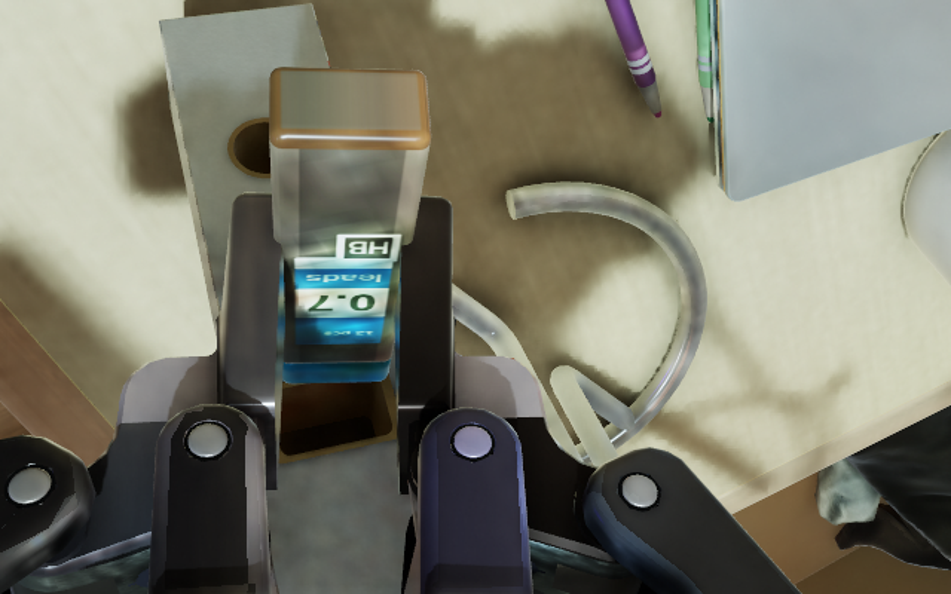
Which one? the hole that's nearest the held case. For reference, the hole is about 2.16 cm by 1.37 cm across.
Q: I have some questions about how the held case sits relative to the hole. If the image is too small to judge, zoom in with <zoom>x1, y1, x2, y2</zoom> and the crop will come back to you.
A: <zoom>90, 144, 540, 594</zoom>
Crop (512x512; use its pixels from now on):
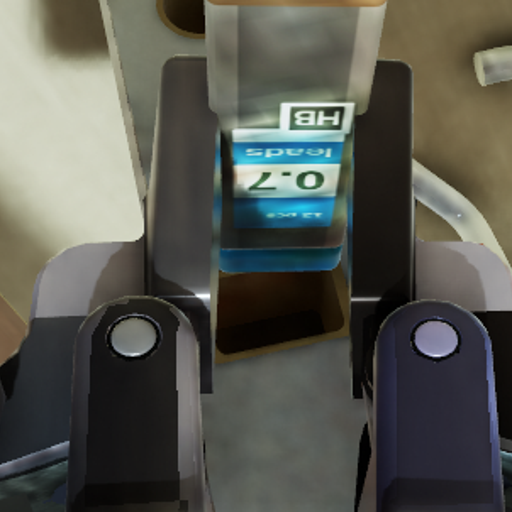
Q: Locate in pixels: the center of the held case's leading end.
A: [277, 242]
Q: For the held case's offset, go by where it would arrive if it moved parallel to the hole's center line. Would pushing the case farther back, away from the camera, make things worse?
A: Yes
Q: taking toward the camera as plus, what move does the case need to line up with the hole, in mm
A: +1.6 mm
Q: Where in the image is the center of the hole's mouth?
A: [274, 305]
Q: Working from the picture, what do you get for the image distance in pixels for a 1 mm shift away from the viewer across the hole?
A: 5.5
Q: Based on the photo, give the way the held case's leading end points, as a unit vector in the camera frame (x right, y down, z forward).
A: [-0.14, 0.46, 0.88]
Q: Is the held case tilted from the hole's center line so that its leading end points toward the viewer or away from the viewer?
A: away
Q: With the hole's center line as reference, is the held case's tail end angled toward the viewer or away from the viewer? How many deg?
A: 1.8 deg toward
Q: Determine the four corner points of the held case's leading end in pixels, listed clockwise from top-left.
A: [215, 212], [336, 210], [339, 273], [216, 276]
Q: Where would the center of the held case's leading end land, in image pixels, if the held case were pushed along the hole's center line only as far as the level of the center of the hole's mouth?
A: [273, 296]
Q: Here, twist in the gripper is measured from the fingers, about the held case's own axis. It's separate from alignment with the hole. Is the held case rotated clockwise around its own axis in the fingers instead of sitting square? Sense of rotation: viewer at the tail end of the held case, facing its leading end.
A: no
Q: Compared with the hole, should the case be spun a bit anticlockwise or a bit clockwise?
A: anticlockwise
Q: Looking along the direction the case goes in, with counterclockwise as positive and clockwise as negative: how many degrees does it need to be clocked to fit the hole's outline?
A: 11.2°
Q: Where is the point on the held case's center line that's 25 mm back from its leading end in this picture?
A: [282, 168]
